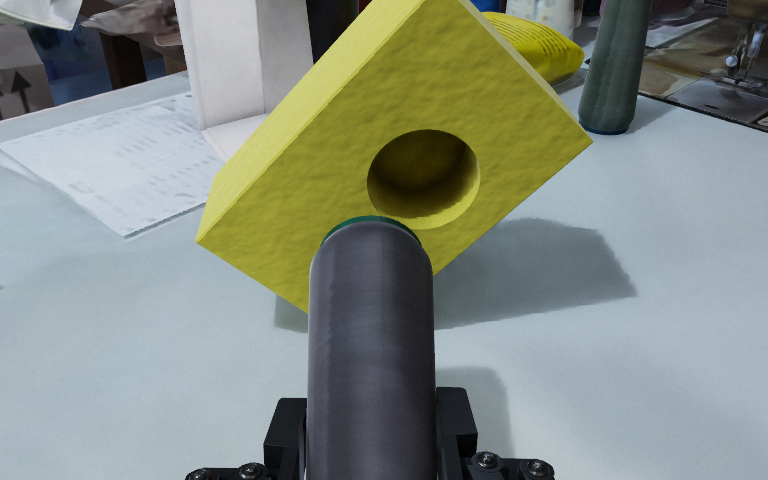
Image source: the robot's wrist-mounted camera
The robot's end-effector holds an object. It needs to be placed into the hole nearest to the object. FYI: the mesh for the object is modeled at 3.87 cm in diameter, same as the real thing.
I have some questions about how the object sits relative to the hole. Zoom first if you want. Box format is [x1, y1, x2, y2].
[120, 10, 590, 480]
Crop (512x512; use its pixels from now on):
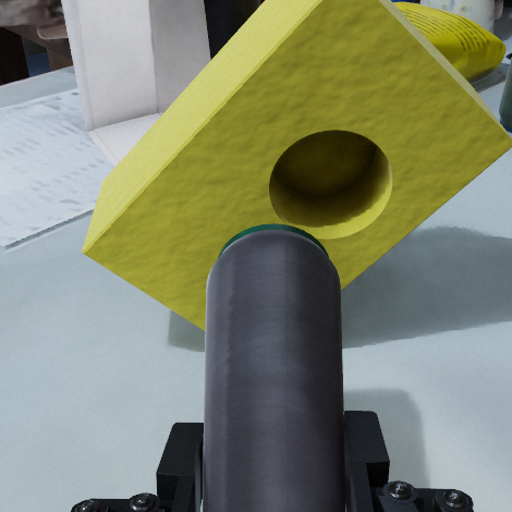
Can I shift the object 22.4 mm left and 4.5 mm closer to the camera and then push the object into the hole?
Not yet. That move goes the wrong way. Swing the object's back end 3 degrees right, pivoting on its leading end. Move the object 22.4 mm right and 4.5 mm closer to the camera. Then push it straight in.
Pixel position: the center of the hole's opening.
(331, 187)
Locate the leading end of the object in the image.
(273, 271)
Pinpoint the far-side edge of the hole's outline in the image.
(337, 238)
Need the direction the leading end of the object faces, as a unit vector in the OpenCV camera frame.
[-0.02, -0.58, 0.81]
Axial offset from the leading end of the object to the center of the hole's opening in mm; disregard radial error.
36.0 mm
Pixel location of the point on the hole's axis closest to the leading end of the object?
(345, 247)
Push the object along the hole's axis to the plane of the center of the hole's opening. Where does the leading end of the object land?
(267, 209)
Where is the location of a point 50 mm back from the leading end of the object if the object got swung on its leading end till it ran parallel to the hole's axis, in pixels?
(284, 393)
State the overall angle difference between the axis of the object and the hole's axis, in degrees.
3 degrees
